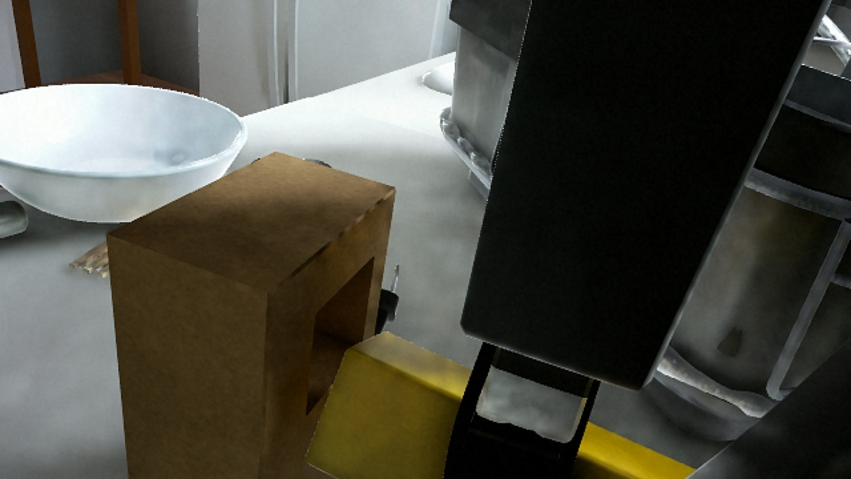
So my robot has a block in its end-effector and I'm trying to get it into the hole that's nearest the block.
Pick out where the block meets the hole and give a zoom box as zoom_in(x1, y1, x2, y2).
zoom_in(230, 149, 560, 479)
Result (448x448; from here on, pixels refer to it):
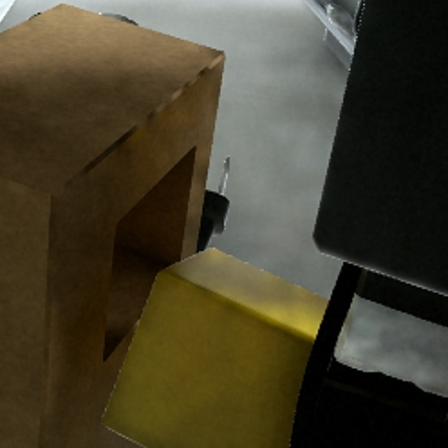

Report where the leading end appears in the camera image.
(158, 327)

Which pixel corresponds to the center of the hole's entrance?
(151, 249)

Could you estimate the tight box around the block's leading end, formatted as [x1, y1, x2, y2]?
[97, 244, 209, 425]

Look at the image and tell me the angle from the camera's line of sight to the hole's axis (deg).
72 deg

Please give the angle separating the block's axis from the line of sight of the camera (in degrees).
77 deg

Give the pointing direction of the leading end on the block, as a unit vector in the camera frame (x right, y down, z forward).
[-0.91, -0.37, 0.21]

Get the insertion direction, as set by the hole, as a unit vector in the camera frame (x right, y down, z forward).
[-0.93, -0.29, 0.24]

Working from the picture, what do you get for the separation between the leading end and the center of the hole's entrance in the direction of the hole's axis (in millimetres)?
7.7 mm

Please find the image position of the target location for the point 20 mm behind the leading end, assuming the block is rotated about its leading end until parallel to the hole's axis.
(265, 369)

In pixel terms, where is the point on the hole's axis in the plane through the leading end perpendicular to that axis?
(189, 263)

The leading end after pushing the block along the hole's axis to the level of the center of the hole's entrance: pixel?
(118, 311)

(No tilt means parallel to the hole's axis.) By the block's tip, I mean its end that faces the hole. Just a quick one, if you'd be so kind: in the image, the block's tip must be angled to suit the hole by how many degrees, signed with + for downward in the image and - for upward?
+4°

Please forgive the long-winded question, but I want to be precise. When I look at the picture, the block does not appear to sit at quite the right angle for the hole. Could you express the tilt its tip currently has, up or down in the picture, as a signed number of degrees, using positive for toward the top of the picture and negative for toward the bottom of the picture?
+4°

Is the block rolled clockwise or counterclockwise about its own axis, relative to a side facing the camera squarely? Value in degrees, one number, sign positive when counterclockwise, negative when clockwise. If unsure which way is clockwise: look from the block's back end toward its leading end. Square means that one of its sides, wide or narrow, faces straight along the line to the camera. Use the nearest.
20

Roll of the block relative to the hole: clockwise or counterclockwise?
clockwise

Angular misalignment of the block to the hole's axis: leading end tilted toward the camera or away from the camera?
toward

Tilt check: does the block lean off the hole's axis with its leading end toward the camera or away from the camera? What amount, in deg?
toward, 2 deg

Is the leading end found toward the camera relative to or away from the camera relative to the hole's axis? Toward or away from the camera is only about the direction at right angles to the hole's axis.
toward

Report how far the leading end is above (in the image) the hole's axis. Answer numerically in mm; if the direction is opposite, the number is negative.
-12.2

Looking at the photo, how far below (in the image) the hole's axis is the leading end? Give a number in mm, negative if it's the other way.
12.2
